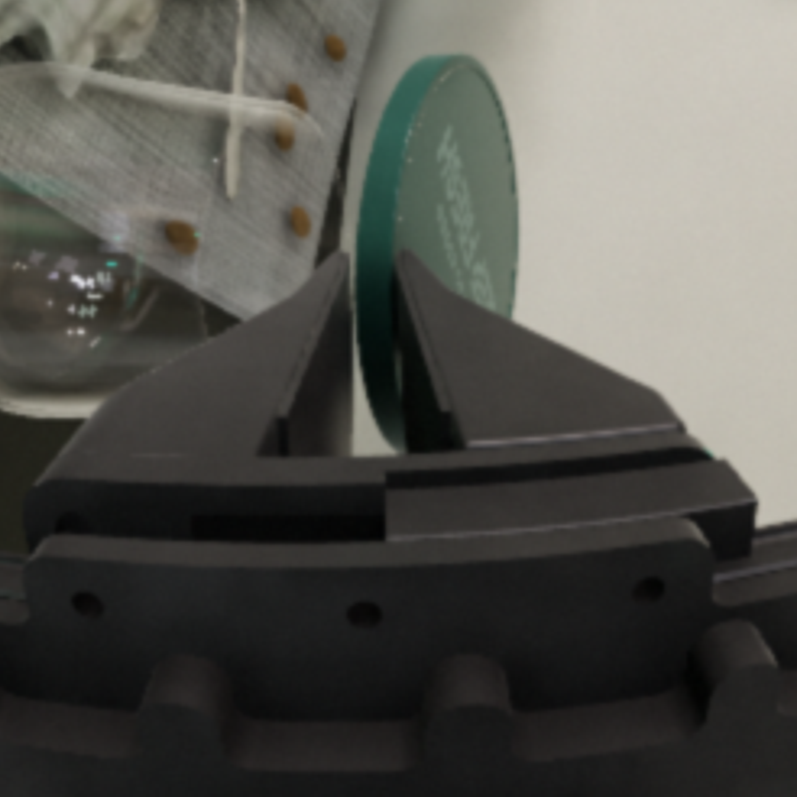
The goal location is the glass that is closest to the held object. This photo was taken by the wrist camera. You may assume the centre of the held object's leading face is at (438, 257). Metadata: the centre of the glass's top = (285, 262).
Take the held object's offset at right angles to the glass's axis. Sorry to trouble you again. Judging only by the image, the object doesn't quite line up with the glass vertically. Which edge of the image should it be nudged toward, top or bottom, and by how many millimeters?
Bottom, 2.6 mm
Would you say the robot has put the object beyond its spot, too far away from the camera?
Yes
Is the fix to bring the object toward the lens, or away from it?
Toward the lens, 11.5 mm.
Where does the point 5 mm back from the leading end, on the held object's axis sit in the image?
(460, 258)
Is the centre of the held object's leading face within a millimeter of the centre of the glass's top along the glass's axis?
no
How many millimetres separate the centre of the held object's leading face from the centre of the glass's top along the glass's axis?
31.4 mm
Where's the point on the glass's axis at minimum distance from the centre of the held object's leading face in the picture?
(420, 269)
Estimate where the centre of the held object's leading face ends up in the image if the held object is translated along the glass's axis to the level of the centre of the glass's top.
(310, 252)
